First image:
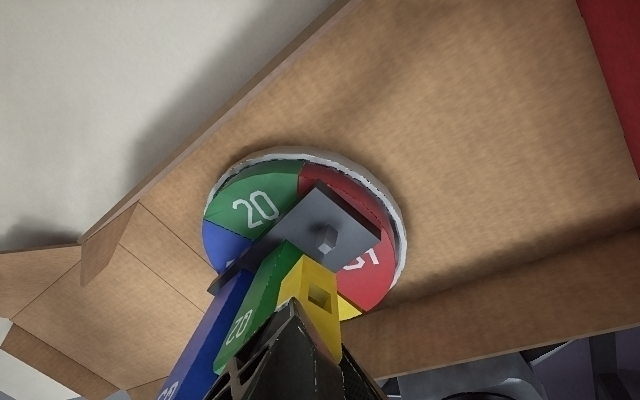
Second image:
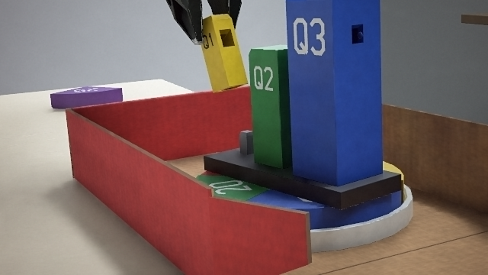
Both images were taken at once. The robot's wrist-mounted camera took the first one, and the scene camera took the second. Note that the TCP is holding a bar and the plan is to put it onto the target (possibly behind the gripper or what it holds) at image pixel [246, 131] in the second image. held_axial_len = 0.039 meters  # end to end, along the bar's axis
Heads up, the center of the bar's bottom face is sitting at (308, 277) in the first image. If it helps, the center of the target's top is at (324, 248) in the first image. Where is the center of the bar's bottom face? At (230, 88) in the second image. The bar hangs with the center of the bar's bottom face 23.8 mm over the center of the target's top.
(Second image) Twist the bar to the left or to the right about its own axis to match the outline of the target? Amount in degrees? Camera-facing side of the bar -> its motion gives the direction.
5° left
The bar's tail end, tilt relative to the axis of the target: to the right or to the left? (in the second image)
left
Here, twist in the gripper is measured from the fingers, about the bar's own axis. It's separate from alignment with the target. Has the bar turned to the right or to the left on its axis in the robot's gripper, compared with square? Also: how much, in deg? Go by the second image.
14° right
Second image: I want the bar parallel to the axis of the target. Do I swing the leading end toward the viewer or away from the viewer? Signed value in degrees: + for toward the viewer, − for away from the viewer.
-13
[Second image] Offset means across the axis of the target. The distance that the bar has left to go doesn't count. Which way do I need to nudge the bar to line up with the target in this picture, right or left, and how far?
Right, 7.3 mm
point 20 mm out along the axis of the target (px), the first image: (315, 284)
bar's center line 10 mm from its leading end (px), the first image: (307, 295)
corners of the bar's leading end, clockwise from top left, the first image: (303, 253), (336, 274), (313, 300), (281, 281)
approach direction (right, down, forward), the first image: [0.18, -0.53, 0.83]
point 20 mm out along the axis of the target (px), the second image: (244, 94)
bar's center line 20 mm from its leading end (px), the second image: (221, 51)
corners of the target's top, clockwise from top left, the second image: (239, 131), (247, 129), (254, 131), (246, 132)
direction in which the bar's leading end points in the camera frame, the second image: [0.25, 0.97, -0.01]
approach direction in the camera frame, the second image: [0.06, 0.98, 0.21]
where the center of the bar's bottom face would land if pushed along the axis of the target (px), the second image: (233, 132)
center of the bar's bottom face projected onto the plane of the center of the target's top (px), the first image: (320, 235)
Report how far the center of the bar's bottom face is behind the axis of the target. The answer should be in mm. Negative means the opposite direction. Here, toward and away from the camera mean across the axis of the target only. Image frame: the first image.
-6.6
